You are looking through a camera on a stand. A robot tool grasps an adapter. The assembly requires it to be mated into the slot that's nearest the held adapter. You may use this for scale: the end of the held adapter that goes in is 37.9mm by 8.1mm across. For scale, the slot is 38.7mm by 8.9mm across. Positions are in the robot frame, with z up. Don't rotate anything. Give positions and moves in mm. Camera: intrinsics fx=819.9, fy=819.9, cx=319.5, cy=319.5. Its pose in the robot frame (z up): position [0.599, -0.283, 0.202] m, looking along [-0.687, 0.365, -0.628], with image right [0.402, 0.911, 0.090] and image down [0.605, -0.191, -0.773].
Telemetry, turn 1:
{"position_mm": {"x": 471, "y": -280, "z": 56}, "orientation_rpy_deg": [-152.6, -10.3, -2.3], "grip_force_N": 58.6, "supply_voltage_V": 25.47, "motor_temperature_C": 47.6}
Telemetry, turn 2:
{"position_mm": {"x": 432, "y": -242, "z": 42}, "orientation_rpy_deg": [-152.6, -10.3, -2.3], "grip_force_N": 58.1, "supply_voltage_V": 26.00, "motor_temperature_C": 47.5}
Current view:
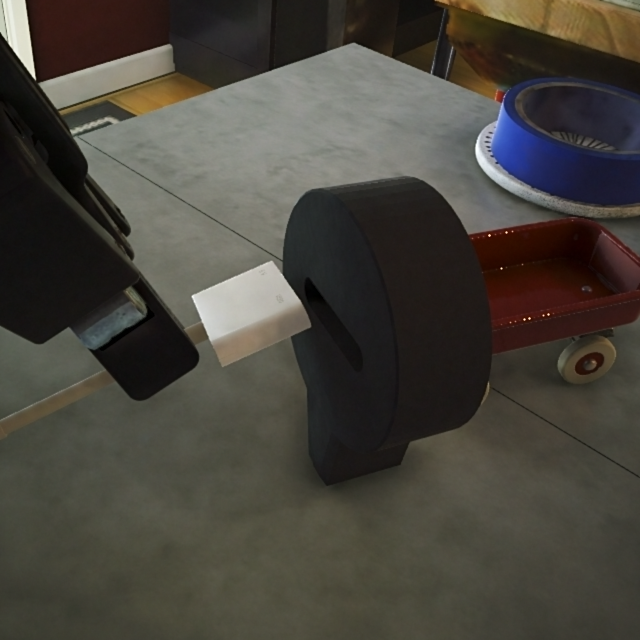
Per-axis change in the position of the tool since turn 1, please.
{"x": -39, "y": 38, "z": -14}
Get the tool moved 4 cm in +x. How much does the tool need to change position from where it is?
{"x": 40, "y": 0, "z": 0}
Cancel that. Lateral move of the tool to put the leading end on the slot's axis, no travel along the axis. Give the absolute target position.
{"x": 446, "y": -242, "z": 40}
